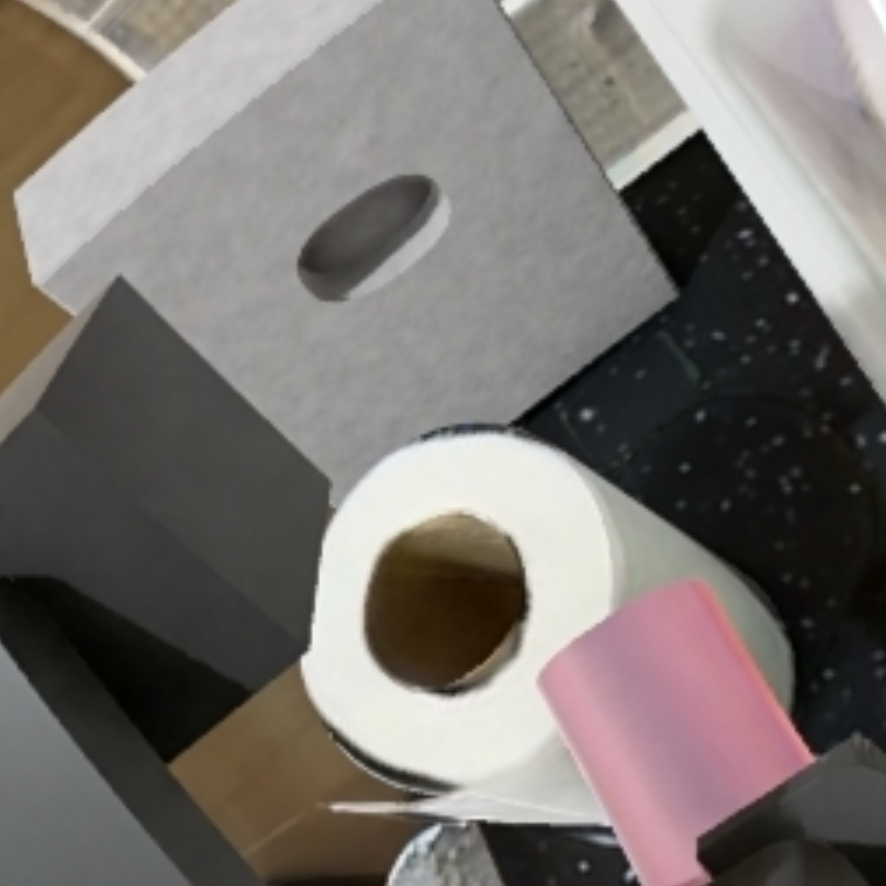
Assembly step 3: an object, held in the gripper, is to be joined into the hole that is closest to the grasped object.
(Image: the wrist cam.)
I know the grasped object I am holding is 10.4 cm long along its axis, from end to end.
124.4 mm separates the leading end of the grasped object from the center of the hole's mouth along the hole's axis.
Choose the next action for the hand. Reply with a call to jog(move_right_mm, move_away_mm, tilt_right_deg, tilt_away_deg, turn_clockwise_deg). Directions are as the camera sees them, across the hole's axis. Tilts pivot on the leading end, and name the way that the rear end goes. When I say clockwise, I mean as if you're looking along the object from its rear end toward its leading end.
jog(-0.2, 4.9, 4, -1, 0)
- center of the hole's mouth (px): [374, 239]
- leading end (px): [624, 641]
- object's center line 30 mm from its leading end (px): [707, 785]
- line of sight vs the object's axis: 64°
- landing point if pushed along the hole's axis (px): [367, 225]
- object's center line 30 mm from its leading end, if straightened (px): [716, 779]
